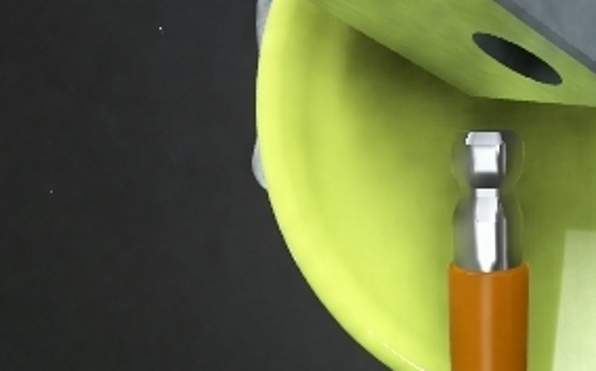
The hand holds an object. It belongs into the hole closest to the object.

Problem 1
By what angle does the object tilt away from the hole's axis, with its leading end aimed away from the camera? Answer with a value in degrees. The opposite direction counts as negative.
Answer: -7

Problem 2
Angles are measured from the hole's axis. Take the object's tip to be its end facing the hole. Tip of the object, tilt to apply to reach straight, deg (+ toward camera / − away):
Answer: -7°
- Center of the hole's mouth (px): (517, 60)
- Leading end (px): (486, 129)
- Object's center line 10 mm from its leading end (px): (487, 245)
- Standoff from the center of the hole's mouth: 6 mm
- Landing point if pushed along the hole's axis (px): (517, 62)
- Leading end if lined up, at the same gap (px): (486, 128)
